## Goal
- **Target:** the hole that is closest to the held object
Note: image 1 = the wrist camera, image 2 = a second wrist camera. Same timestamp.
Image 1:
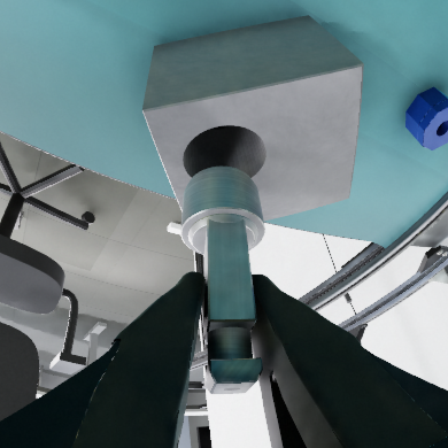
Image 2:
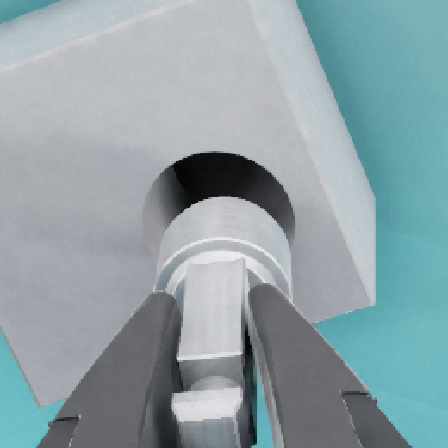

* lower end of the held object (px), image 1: (220, 190)
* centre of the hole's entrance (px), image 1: (225, 159)
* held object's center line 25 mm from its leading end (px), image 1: (224, 262)
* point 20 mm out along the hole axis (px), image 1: (233, 207)
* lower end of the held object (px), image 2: (225, 249)
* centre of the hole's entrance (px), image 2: (218, 223)
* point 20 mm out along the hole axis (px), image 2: (203, 274)
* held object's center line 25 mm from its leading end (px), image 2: (220, 329)
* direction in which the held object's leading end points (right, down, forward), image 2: [0.04, -0.35, 0.94]
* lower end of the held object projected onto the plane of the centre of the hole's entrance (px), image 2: (233, 217)
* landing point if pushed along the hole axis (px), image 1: (216, 161)
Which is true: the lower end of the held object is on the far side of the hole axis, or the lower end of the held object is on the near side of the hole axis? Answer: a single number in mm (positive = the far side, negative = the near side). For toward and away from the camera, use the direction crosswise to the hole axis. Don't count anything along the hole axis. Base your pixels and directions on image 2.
-1.8
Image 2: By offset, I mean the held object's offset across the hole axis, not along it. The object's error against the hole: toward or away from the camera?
Toward
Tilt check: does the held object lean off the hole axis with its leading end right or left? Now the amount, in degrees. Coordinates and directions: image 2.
5 degrees left
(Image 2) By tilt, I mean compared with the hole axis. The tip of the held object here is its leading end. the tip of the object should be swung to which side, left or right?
right
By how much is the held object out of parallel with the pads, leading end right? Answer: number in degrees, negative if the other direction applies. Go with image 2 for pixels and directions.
1
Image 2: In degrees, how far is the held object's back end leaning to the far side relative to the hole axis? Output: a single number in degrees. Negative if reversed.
1
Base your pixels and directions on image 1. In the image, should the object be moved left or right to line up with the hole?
Right
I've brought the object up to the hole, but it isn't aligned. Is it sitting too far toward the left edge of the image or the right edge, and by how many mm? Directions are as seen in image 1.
The left edge, 2.9 mm
